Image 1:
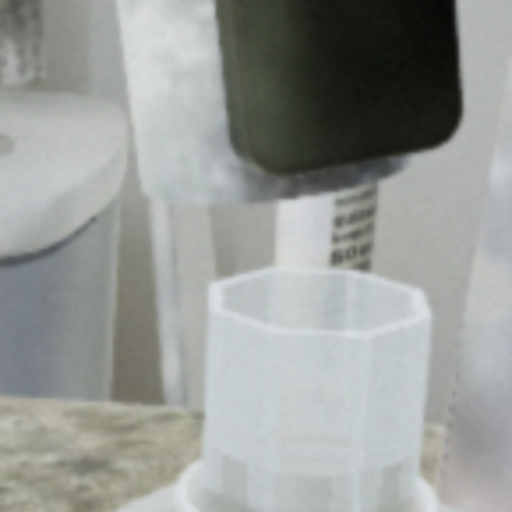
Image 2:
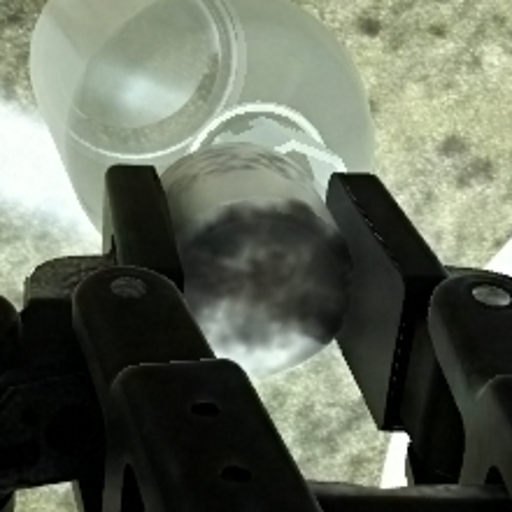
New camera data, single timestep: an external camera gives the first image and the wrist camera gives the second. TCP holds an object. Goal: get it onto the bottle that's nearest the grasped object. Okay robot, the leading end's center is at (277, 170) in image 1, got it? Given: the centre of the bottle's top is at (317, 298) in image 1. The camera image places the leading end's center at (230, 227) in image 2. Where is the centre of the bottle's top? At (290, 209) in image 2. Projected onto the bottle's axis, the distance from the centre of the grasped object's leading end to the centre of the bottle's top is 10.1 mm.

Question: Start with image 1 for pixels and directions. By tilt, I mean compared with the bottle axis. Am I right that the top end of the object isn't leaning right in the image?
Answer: Yes

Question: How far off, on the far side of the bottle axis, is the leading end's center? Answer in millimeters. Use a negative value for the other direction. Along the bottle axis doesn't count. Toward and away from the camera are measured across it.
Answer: 11

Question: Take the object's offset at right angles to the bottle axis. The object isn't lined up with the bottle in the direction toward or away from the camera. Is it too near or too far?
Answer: Too far
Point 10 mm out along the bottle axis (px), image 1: (324, 199)
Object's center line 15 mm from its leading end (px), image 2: (247, 272)
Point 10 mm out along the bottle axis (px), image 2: (309, 227)
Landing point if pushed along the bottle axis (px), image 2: (215, 209)
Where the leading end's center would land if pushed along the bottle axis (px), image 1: (271, 264)

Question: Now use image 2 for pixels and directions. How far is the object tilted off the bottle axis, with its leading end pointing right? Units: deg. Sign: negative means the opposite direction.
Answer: 4

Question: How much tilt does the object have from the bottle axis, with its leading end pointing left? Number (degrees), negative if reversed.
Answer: -4
